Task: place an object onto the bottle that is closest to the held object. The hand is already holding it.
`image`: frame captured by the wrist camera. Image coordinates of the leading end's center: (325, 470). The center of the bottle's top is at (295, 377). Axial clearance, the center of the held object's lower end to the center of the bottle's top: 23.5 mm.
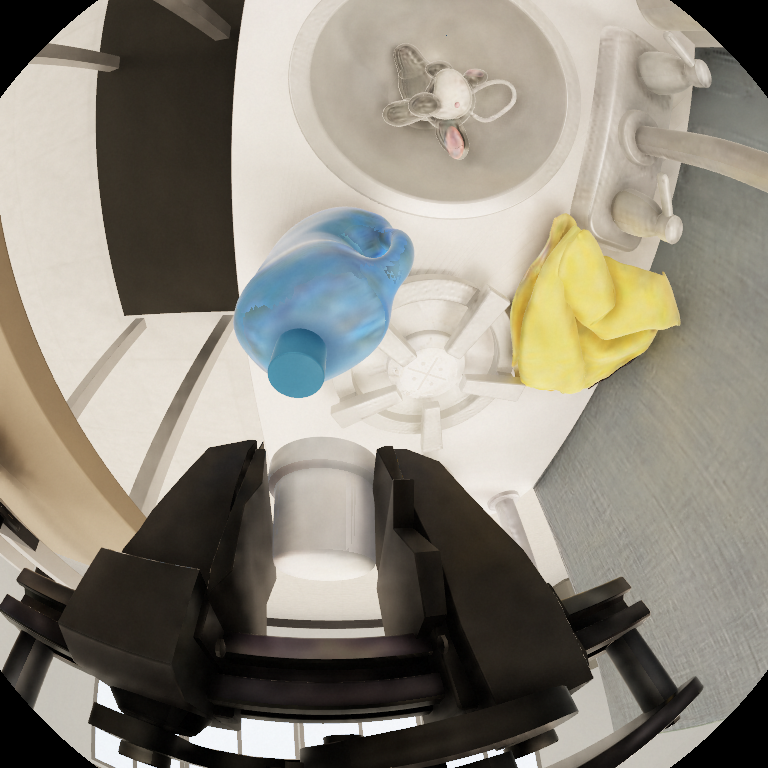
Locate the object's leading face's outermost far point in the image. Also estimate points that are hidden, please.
(320, 497)

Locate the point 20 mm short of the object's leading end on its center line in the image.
(323, 552)

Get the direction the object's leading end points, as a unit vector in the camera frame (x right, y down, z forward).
[-0.08, -0.65, 0.75]

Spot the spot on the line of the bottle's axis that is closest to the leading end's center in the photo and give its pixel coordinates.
(283, 445)

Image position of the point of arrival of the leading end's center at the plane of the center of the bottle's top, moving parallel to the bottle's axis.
(328, 402)

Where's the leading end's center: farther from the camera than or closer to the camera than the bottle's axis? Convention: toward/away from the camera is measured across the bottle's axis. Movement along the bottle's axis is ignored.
farther

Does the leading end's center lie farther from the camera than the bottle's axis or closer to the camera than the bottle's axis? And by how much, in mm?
farther, 7 mm

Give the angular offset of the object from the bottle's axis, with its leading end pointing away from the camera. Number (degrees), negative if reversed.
-2

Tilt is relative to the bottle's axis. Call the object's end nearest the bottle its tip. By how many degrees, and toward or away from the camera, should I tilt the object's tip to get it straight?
2 degrees, away from the camera.
